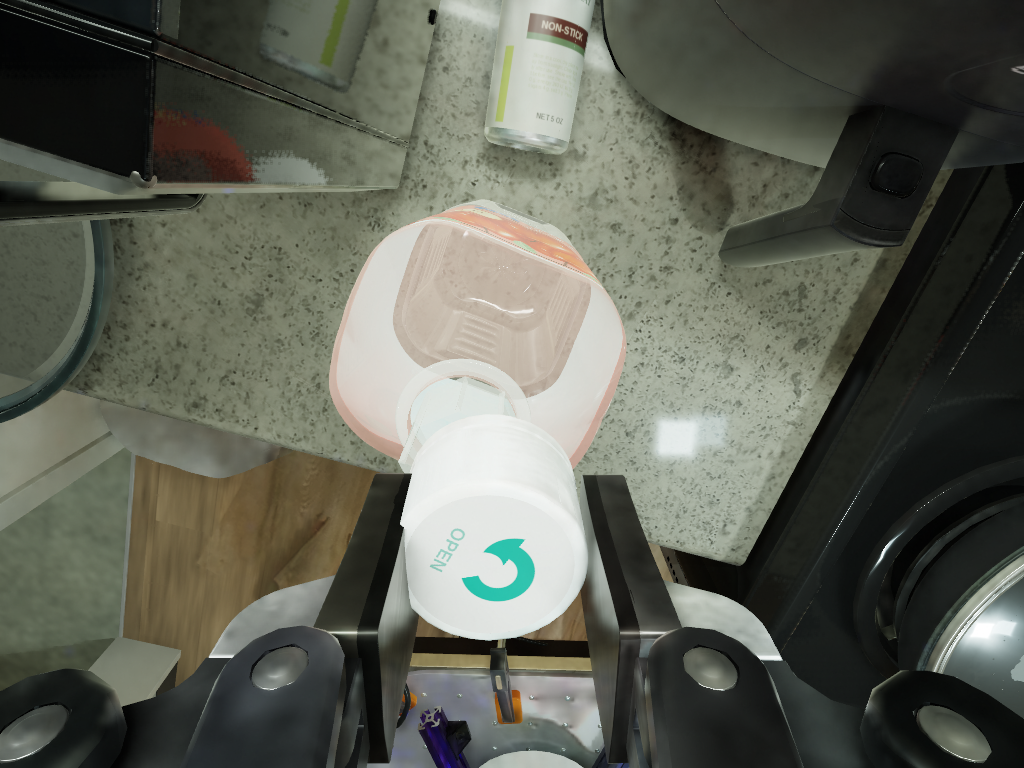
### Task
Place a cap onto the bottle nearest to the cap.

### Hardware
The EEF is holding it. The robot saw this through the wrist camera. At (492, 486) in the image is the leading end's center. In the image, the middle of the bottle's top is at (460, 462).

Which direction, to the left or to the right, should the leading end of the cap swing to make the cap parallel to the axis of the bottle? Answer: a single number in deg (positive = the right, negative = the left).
1
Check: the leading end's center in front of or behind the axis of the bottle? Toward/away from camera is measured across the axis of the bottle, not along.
In front
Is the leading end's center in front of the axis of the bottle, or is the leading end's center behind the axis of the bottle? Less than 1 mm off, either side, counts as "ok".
In front
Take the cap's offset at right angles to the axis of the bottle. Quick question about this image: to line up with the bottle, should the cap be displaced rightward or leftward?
It should be displaced leftward.
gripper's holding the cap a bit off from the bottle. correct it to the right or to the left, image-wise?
to the left
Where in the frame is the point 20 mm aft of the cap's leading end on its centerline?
(488, 554)
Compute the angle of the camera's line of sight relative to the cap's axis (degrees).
31°
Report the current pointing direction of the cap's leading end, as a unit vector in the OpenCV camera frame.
[-0.01, -0.35, 0.94]
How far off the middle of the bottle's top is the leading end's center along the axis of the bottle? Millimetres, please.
10 mm
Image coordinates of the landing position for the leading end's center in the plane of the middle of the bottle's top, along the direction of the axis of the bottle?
(494, 461)
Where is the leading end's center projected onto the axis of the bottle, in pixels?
(455, 487)
